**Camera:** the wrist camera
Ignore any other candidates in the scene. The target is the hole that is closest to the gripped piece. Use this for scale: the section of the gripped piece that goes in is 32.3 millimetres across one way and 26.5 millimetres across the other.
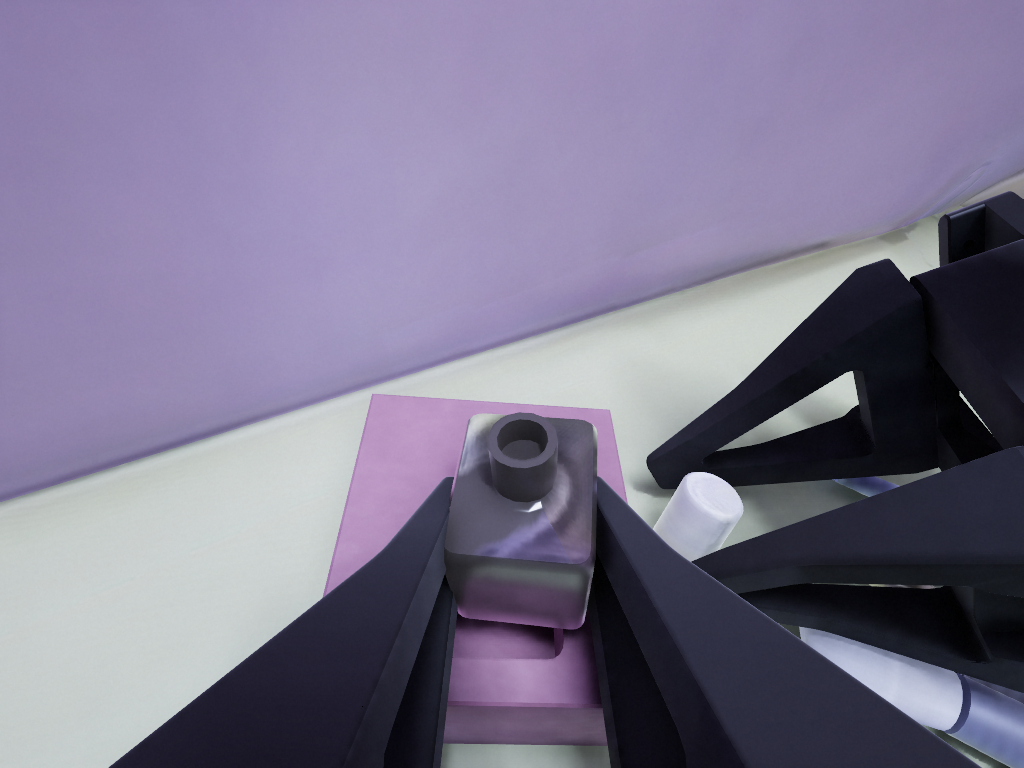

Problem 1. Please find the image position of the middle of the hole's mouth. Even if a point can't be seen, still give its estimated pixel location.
[490, 570]
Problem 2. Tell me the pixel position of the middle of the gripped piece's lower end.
[526, 552]
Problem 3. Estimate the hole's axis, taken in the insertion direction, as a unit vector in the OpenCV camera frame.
[-0.11, 0.71, 0.69]
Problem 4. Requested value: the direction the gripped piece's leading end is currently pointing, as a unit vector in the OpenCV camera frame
[0.00, 0.68, 0.73]
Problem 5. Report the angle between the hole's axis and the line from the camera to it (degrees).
27
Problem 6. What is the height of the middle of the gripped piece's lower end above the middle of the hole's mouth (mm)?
3.1
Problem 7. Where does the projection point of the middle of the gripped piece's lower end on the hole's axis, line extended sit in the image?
[491, 563]
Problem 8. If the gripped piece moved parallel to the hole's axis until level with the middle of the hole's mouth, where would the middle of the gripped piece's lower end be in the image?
[524, 559]
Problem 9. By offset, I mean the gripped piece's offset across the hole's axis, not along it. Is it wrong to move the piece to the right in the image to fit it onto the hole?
Yes
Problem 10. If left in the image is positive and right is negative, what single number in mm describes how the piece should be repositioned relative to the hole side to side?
+7.0 mm
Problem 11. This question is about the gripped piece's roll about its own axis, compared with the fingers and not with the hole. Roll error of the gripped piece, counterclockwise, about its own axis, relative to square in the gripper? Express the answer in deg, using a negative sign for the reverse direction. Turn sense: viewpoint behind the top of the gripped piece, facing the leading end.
-7
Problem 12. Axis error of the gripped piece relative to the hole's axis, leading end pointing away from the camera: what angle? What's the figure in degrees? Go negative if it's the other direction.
4
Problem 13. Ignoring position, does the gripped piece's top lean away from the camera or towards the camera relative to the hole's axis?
Towards
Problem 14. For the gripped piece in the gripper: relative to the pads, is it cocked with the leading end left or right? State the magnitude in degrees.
0 degrees
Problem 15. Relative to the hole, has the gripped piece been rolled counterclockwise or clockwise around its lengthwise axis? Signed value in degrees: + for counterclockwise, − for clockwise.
-7
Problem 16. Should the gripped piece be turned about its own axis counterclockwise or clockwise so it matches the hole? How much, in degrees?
7 degrees counterclockwise
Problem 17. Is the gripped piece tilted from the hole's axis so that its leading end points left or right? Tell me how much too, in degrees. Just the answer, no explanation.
6 degrees right
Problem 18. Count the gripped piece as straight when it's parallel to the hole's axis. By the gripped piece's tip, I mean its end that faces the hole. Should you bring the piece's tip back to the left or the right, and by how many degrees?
The left, 6°
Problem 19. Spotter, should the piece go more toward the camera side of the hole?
Yes
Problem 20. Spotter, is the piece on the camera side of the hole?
No
